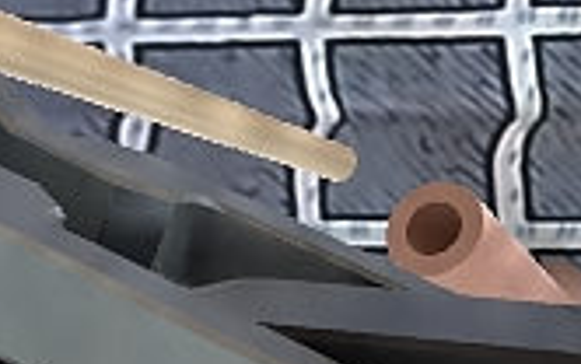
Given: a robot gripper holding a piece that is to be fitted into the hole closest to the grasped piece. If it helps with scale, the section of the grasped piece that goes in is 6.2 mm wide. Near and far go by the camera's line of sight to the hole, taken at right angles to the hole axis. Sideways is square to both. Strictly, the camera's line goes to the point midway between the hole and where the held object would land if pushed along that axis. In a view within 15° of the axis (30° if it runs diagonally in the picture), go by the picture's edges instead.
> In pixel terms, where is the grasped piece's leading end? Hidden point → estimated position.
(342, 164)

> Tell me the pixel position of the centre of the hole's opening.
(433, 228)

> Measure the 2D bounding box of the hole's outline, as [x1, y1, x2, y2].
[406, 201, 461, 255]

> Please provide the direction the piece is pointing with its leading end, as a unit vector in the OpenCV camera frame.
[0.60, 0.21, 0.77]

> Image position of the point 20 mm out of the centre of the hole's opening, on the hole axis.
(381, 175)

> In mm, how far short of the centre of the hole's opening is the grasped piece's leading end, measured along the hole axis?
18.6 mm

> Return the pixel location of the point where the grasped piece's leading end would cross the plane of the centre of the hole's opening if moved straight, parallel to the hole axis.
(392, 212)

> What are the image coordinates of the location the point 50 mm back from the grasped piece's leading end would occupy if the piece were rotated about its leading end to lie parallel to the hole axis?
(187, 9)

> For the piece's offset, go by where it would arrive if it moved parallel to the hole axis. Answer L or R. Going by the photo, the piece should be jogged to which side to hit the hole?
R

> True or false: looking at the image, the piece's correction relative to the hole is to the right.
True

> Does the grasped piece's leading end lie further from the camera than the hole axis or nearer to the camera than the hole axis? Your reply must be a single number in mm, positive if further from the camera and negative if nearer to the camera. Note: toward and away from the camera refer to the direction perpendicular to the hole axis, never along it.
7.8

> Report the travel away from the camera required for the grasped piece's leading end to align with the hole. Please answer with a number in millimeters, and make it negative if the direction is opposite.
-7.8

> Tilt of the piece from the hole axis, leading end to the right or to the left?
Right

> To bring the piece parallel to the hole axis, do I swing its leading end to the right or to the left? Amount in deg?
Left, 12°

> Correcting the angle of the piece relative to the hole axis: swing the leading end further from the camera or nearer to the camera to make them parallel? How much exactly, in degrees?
Nearer, 12°

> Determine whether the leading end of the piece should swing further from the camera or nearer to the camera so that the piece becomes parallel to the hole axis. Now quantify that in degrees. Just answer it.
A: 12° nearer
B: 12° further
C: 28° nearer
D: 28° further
A
